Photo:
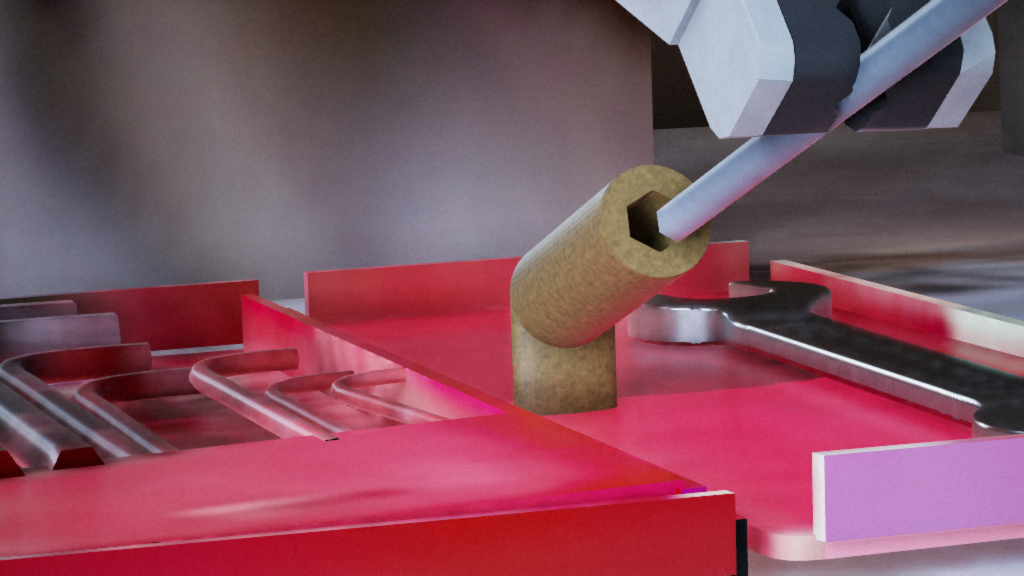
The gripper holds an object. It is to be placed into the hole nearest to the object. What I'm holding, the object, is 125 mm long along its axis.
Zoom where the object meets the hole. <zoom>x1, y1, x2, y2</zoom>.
<zoom>560, 130, 750, 320</zoom>
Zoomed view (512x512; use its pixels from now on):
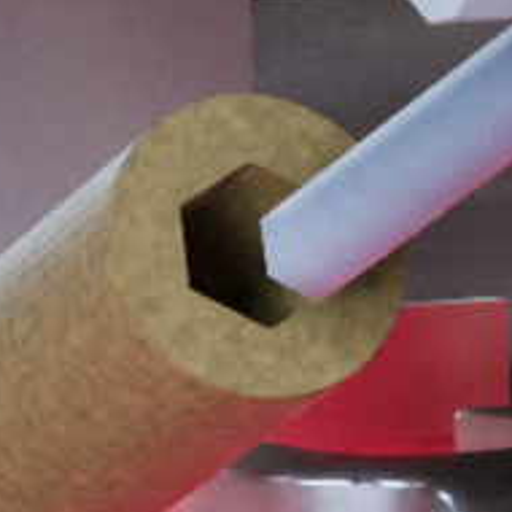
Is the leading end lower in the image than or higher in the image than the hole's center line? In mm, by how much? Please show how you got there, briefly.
Leading end at (309, 247), hole at (260, 245)
Gap along the axis ≈ 6.1 mm
Pushed straight in, it lands at (270, 277)
Its miss has a component of 31.8 px down in the image
Scale that way ≈ 17.79 px/mm
Offset = 31.8 / 17.79 = 1.8 mm
Answer: lower, 1.8 mm
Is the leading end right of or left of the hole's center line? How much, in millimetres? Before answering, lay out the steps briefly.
Leading end at (309, 247), hole at (260, 245)
Gap along the axis ≈ 6.1 mm
Pushed straight in, it lands at (270, 277)
Its miss has a component of 10.0 px right
Scale that way ≈ 17.49 px/mm
Offset = 10.0 / 17.49 = 0.6 mm
Answer: right, 0.6 mm
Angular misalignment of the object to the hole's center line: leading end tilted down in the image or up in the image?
down
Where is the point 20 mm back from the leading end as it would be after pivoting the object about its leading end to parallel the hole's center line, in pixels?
(445, 142)
